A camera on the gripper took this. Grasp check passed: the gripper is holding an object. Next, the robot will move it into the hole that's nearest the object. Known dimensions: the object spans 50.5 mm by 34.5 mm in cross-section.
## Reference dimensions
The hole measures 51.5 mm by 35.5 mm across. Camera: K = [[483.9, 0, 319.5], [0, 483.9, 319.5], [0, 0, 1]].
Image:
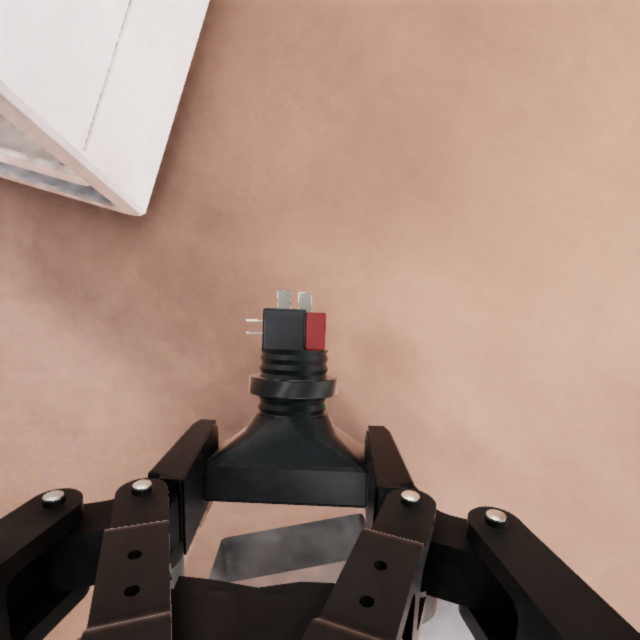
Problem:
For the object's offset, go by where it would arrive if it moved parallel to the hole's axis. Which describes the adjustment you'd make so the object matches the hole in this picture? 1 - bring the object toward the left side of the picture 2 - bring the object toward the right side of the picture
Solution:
1
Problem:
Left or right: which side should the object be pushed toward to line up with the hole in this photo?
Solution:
left
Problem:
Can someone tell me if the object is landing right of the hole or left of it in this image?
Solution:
It's landing right of it.
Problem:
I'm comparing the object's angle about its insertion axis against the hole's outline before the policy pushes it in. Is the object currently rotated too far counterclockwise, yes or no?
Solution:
No.
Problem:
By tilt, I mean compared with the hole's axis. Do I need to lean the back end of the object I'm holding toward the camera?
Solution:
No.
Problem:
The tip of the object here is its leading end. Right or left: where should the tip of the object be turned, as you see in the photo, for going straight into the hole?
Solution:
right
